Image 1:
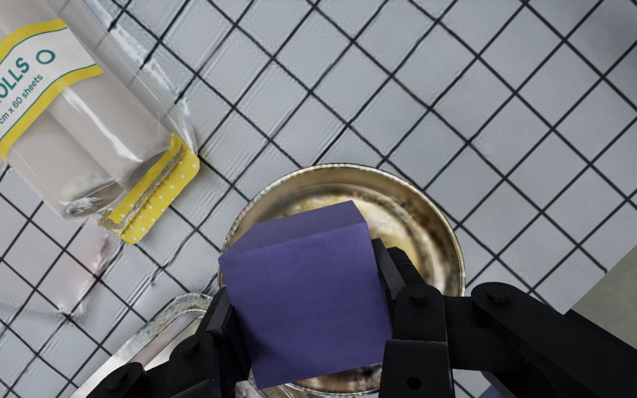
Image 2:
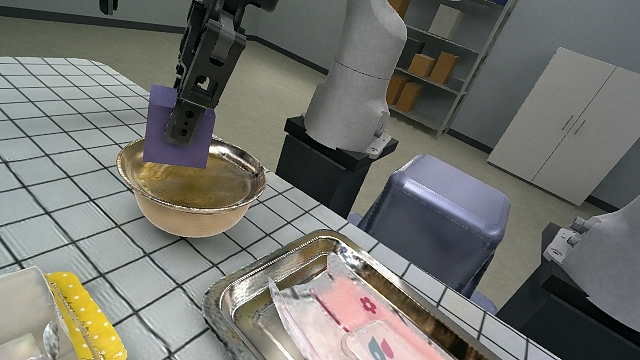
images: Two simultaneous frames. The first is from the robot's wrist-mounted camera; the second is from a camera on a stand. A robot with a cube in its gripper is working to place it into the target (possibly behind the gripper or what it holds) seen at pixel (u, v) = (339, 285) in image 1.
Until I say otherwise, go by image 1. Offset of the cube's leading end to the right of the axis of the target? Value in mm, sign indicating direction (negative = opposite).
-14.8

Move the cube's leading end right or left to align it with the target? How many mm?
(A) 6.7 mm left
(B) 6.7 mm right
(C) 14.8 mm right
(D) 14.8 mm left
C
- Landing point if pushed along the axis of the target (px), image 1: (317, 249)
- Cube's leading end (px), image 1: (314, 259)
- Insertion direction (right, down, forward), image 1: [0.07, -0.11, 0.99]
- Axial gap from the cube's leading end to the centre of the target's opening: 17.5 mm
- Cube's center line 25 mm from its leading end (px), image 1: (312, 279)
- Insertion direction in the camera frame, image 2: [-0.30, 0.82, 0.48]
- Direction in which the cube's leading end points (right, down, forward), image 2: [-0.33, 0.85, 0.42]
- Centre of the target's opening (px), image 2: (198, 166)

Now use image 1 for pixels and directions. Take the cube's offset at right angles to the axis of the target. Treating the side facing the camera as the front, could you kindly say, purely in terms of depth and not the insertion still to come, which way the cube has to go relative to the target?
Toward the back

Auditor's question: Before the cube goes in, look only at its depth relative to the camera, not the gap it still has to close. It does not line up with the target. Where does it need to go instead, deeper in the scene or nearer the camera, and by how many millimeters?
Deeper in the scene, 19.4 mm
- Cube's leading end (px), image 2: (175, 152)
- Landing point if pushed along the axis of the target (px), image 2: (173, 167)
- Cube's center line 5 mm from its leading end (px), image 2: (175, 147)

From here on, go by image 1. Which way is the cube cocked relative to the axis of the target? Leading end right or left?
Left

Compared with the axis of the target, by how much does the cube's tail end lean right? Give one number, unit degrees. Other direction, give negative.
3
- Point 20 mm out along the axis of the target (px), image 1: (338, 301)
